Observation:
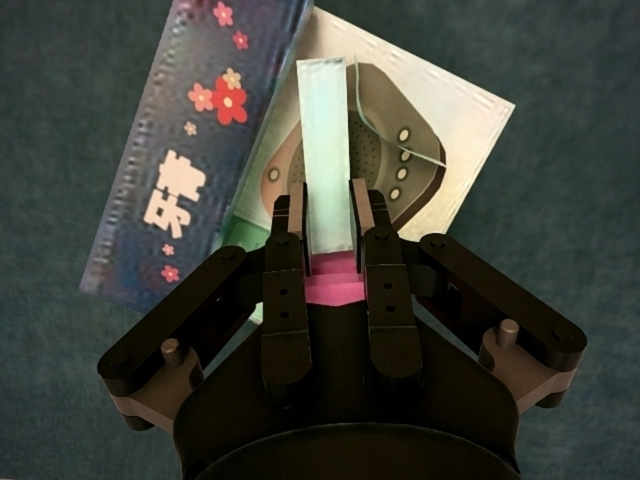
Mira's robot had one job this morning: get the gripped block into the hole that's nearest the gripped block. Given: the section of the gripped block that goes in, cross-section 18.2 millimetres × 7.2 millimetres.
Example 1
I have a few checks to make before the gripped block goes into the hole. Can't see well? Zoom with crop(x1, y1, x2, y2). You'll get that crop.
crop(210, 100, 450, 340)
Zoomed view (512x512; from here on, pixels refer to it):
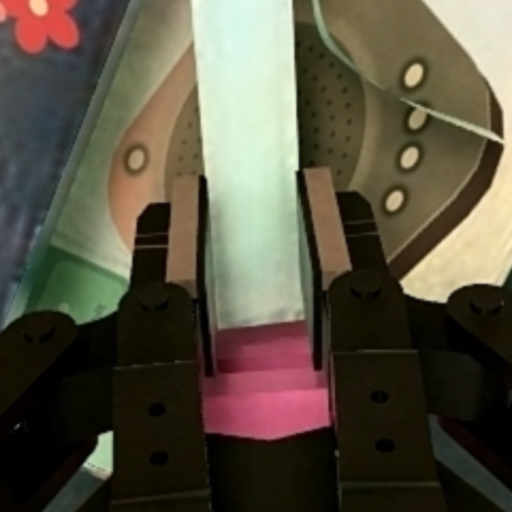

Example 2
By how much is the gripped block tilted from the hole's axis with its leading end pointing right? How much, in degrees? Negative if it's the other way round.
0.3

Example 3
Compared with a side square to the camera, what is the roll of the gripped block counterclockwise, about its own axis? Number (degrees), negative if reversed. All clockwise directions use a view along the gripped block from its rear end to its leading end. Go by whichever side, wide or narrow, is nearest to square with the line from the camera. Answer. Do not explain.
1.9

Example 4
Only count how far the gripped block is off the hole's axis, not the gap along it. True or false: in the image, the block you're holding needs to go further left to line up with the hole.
False

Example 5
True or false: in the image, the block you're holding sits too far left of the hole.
True

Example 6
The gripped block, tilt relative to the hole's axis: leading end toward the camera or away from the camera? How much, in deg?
away, 5.8°

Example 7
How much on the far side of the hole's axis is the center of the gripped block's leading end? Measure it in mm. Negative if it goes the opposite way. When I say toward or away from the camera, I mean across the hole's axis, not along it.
7.2

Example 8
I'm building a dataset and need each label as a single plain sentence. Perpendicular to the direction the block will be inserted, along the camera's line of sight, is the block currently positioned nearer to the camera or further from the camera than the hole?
It is positioned further from the camera.
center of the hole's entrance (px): (266, 363)
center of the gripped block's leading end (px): (260, 320)
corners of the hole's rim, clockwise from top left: (217, 359), (312, 352), (316, 367), (217, 374)
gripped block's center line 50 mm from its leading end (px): (243, 78)
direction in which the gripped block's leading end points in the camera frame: [0.07, 0.93, 0.37]
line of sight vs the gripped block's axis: 67.0°

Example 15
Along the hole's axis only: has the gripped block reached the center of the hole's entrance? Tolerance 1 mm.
no
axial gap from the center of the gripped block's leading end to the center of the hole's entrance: 6.9 mm
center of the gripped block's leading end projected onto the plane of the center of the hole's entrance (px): (262, 351)
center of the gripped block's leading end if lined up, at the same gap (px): (264, 330)
